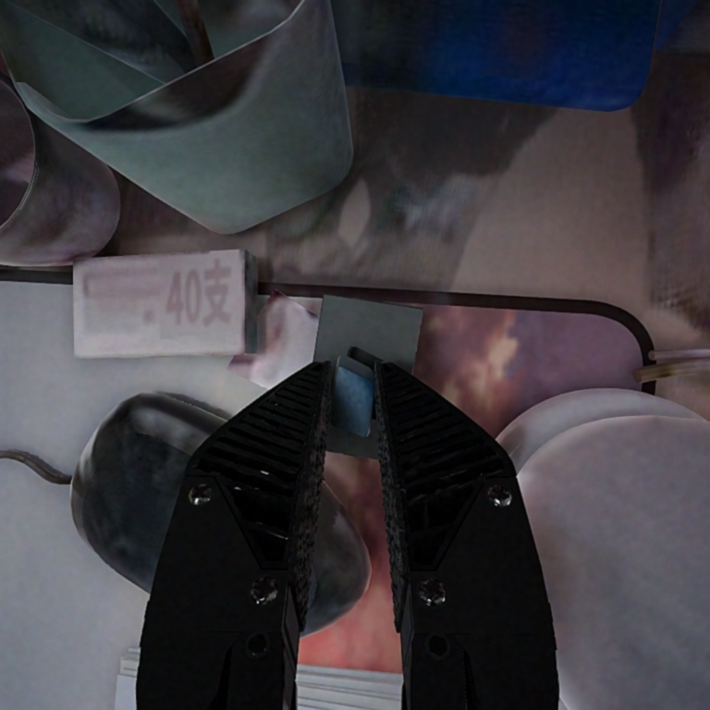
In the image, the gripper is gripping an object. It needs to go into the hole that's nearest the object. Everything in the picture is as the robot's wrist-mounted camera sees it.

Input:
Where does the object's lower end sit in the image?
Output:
(353, 387)
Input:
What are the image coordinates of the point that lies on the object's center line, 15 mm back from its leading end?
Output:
(352, 402)
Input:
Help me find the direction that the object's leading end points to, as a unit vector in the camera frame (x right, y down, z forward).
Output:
[0.01, -0.23, 0.97]
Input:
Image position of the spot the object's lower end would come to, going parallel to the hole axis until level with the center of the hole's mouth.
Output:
(355, 385)
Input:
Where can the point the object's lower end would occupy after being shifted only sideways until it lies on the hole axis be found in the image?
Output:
(365, 387)
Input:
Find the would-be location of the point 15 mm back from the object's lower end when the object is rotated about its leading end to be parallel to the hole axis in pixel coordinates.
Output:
(348, 391)
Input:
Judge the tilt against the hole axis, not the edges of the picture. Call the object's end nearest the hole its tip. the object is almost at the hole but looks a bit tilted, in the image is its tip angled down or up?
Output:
its tip is angled up.
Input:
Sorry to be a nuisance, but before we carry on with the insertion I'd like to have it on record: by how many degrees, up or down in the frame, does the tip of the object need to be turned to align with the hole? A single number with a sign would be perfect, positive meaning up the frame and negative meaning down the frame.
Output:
-13°
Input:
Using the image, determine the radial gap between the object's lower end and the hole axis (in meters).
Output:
0.0038 m
